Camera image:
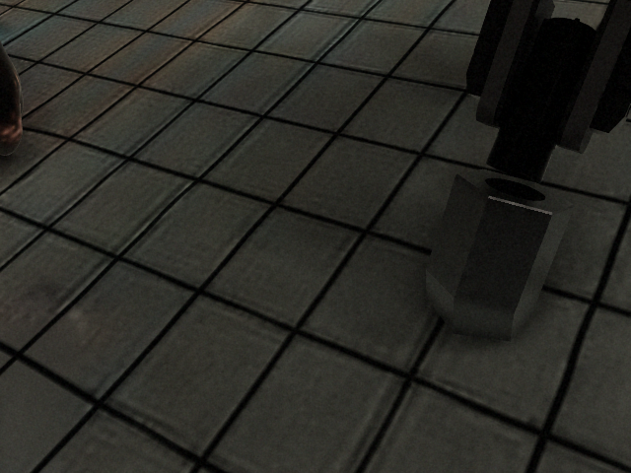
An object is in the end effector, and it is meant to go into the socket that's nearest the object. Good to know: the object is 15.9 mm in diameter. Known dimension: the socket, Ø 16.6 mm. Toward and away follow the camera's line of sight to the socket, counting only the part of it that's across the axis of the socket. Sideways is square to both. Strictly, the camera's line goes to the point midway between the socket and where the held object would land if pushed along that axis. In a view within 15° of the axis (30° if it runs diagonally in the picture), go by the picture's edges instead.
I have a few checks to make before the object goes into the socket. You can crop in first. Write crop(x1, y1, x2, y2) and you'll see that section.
crop(321, 10, 631, 320)
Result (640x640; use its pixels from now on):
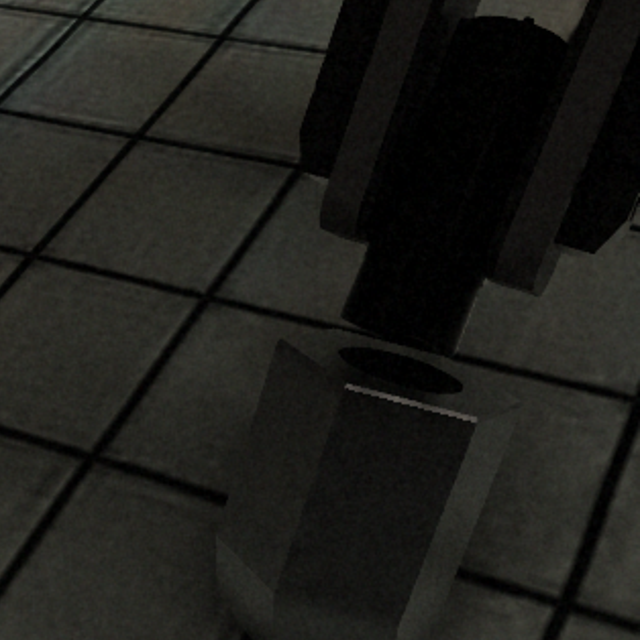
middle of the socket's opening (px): (400, 369)
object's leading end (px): (395, 335)
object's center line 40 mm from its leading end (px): (513, 48)
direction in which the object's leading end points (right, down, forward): [-0.35, 0.93, 0.10]
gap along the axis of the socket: 3.5 mm
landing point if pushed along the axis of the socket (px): (387, 360)
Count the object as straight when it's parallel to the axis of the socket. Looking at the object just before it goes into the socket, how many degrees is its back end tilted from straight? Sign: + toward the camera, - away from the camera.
-17.9°
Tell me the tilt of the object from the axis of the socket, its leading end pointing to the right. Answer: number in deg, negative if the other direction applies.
-2.7
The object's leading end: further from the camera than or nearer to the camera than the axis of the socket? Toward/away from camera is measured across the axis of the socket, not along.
further
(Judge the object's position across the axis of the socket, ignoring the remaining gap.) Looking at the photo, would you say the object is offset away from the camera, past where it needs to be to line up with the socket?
Yes
